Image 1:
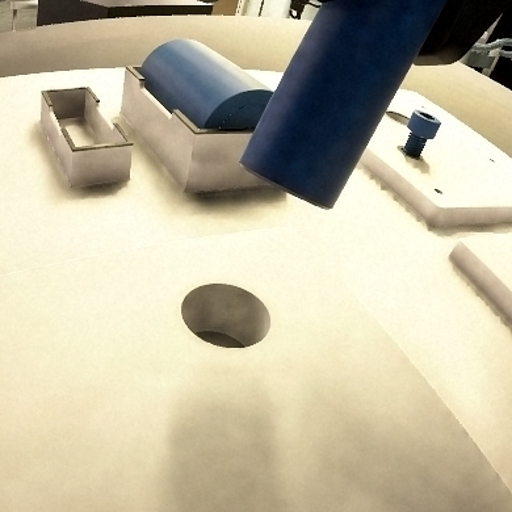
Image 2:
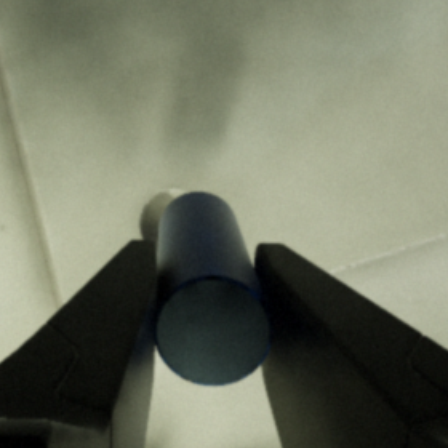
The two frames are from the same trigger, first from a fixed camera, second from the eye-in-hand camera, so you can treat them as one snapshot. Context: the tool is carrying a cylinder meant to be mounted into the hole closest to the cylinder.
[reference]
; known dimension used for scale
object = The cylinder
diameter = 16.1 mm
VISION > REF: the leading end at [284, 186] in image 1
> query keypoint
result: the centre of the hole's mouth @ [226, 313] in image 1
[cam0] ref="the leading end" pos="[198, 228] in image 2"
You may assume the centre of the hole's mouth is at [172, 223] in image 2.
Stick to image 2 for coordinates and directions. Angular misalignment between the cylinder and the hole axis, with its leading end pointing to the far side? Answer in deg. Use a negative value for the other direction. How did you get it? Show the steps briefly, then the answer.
Leading end at [198, 228]
30 mm back along its center line: [205, 281]
If it were straight, that would be at [265, 233]
The difference has a component of 51.1 px to the near side
At about 5.67 px/mm, that's 51.1 / 5.67 = 9.0 mm
Its tail end leans asin(9.0 / 30) = 17° that way, so its leading end points to the far side
So: +17
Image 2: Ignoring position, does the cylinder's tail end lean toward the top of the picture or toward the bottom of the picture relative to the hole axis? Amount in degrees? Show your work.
Leading end at [198, 228]
30 mm back along its center line: [205, 281]
If it were straight, that would be at [265, 233]
The difference has a component of 51.8 px toward the bottom of the picture
At about 6.18 px/mm, that's 51.8 / 6.18 = 8.4 mm
Its tail end leans asin(8.4 / 30) = 16° that way, so its leading end points toward the top of the picture
So: Down, 16°
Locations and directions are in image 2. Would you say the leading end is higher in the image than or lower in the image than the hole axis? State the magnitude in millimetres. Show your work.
Leading end at [198, 228], hole at [172, 223]
Gap along the axis ≈ 27.0 mm
Pushed straight in, it lands at [157, 226]
Its miss has a component of 3.8 px toward the bottom of the picture
Scale that way ≈ 4.08 px/mm
Offset = 3.8 / 4.08 = 0.9 mm
So: Lower, 0.9 mm
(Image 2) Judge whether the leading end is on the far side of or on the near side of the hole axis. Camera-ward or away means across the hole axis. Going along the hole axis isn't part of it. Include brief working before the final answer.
Image 2: leading end at [198, 228], hole at [172, 223]
Image 1: leading end at [284, 186], hole at [226, 313]
Let g be the gap along the axis, d the offset away from image 2's camera, and s the offset downward in image 2
s ≈ 0.9 mm
In image 2 it looks 5.2 mm out along the axis: 0.33 g + 0.94 d - 0.01 s = 5.2
In image 1 it looks 21.4 mm out along the axis: 0.73 g - 0.23 d + 0.64 s = 21.4
Solving: g = 27.3 mm, d = -4.0 mm
So: Near side
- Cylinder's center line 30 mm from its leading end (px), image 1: [373, 22]
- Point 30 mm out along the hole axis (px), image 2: [221, 225]
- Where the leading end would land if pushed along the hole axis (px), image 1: [246, 310]
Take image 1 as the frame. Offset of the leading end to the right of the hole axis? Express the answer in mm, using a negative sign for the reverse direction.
+3.3
